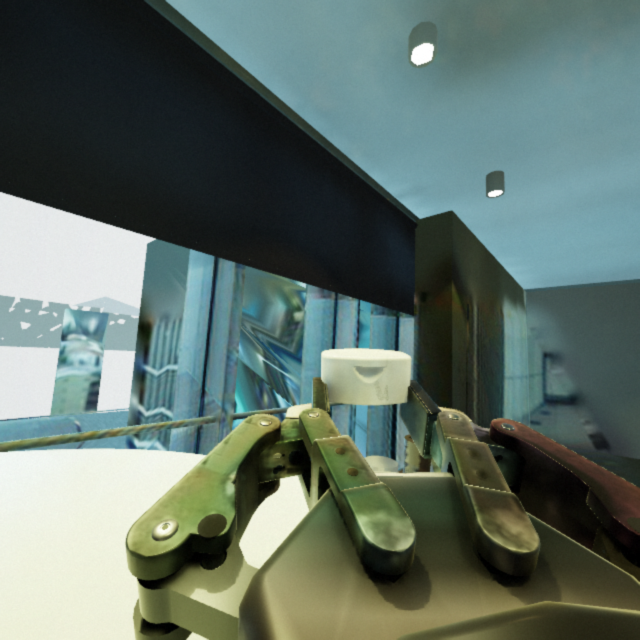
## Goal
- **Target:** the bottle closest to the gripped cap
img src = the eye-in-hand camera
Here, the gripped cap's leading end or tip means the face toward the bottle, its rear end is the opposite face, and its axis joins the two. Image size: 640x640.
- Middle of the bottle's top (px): x=380, y=461
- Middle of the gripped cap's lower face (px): x=364, y=396
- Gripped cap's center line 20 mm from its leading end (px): x=365, y=359
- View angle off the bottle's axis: 72.8 degrees
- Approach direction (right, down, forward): [-0.04, 0.99, -0.12]
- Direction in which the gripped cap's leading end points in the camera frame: [-0.02, 1.00, 0.06]
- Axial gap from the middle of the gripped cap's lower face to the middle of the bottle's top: 32.4 mm
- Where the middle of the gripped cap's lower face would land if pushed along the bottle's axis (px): x=362, y=459
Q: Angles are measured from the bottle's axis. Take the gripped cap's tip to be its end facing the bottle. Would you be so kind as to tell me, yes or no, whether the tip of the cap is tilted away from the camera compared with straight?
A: Yes
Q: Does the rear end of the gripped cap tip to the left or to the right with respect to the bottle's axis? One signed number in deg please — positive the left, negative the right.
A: -0.8
